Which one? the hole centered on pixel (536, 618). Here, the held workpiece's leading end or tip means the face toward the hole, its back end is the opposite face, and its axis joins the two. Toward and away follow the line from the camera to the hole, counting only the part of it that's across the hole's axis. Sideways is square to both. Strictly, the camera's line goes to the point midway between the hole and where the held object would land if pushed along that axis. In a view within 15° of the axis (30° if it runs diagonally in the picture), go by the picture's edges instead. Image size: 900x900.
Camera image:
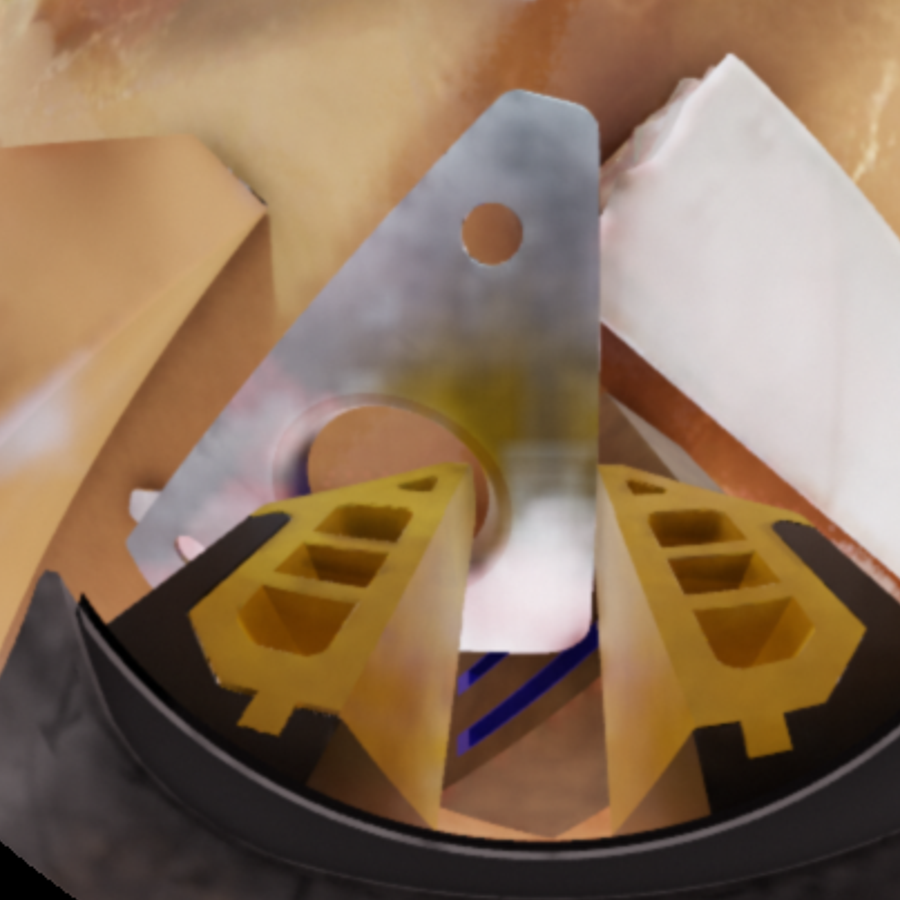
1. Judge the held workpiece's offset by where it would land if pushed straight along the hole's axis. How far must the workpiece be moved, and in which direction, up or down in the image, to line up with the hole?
1 mm up

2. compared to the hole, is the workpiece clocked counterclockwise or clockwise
clockwise

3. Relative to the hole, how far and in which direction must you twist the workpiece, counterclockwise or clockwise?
Twist it 8° counterclockwise.

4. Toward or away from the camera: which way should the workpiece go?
Away from the camera

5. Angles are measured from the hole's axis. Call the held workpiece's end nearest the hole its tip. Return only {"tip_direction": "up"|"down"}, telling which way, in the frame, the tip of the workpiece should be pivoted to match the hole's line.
{"tip_direction": "up"}

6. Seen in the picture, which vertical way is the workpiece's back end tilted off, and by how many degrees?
Up, 5°
